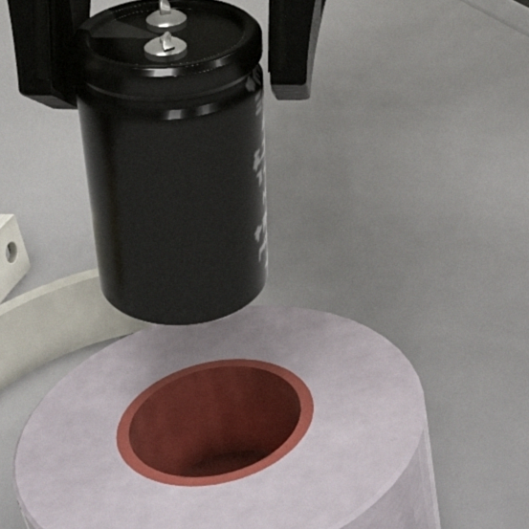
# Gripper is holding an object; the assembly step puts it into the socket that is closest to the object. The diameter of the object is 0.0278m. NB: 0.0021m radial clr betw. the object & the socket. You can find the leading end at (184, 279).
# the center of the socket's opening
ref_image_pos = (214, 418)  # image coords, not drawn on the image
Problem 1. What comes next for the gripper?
Swing the object's tail end 7.5° to the left and 5.6° away from the viewer, pivoting on its leading end. Shift the object 3.7 mm away from the viewer. Then guide it straight in.
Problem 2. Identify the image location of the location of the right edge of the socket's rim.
(299, 397)
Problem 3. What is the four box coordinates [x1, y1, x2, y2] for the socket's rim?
[128, 366, 300, 477]
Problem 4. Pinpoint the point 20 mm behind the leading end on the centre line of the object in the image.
(176, 175)
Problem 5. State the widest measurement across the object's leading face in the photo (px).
167 px
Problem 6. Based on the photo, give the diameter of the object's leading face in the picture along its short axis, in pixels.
96 px
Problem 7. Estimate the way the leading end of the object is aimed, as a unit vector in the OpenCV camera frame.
[0.05, 0.82, 0.57]
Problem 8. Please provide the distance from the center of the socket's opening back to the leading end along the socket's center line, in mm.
31.8 mm
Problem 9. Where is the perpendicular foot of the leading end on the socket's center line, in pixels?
(178, 269)
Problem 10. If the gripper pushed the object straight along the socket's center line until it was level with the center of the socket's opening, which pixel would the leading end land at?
(219, 429)
